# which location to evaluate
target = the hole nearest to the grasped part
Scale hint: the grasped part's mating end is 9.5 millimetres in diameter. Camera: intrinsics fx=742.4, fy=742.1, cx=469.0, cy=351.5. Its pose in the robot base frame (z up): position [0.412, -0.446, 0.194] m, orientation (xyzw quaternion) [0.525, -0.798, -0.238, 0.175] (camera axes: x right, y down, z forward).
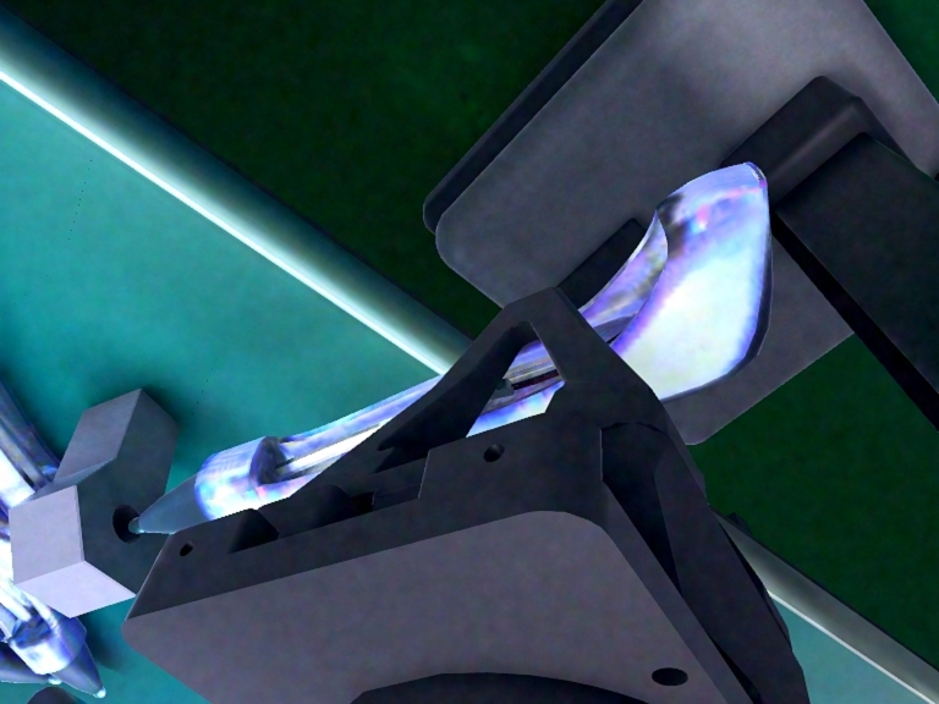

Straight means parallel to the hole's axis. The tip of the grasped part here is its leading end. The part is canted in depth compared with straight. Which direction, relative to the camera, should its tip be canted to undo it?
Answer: Toward the camera
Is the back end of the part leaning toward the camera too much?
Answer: Yes
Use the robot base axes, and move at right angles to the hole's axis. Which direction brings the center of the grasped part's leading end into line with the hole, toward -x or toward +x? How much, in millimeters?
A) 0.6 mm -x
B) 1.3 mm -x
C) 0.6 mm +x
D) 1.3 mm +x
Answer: D
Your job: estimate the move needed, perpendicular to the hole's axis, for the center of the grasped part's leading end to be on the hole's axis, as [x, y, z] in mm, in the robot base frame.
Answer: [1.3, 0.0, -0.8]
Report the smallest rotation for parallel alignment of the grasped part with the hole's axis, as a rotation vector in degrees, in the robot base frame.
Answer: [6, 0, -6]
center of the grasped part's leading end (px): (132, 527)
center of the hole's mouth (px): (127, 523)
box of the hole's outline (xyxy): [112, 504, 141, 543]
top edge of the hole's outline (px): (121, 504)
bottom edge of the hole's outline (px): (133, 543)
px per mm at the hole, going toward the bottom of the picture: 3.6
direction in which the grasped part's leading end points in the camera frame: [-0.87, 0.36, 0.33]
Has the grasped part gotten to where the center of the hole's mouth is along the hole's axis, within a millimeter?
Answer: yes
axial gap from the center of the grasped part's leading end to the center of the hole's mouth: 1.0 mm
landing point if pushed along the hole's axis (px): (129, 528)
